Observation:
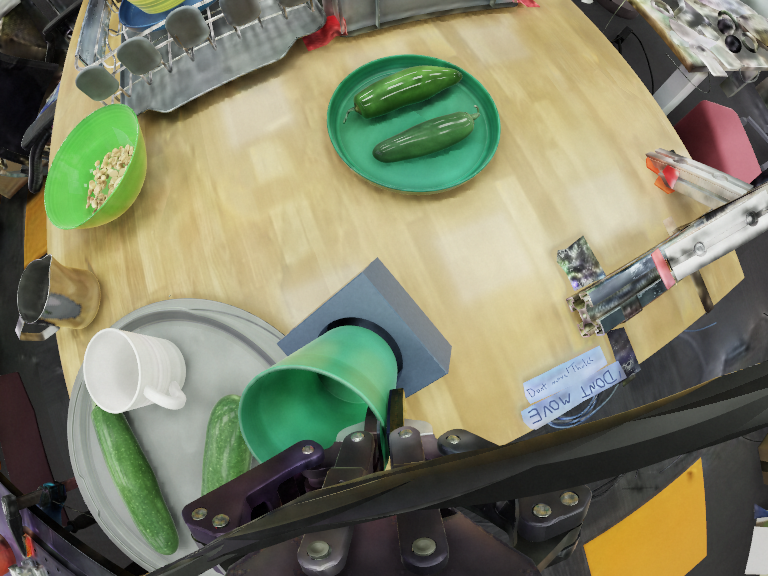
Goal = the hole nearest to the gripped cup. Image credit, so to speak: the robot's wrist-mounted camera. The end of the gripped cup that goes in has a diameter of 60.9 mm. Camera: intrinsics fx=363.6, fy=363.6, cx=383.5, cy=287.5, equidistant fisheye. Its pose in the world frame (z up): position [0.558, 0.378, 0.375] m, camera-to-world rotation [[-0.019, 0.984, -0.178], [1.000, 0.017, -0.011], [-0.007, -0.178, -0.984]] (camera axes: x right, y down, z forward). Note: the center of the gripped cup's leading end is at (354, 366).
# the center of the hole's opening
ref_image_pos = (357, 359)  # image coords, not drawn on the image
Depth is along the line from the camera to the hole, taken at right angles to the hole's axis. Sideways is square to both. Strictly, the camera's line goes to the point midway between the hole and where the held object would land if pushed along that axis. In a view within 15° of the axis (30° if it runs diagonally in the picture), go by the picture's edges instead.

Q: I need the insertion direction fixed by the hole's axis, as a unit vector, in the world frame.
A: [-0.47, 0.21, -0.85]
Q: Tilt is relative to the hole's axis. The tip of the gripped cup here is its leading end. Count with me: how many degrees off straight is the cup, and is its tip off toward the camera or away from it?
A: 7 degrees, away from the camera.
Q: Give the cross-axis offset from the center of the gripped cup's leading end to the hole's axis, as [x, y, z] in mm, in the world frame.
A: [-0.5, -0.2, 0.2]
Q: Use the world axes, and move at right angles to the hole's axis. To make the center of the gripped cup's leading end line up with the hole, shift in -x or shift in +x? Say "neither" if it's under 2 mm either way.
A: neither
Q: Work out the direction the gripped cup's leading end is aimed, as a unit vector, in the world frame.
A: [-0.37, 0.16, -0.91]
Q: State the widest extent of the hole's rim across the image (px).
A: 92
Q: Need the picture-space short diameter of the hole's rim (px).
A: 75
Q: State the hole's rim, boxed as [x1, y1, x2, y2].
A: [314, 317, 402, 397]
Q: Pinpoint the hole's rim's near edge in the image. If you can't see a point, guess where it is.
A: (378, 324)
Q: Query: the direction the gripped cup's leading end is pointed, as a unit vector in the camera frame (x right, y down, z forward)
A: [0.17, -0.20, 0.96]
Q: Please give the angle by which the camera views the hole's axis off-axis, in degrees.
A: 34
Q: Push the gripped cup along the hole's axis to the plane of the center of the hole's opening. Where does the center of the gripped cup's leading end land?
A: (357, 360)
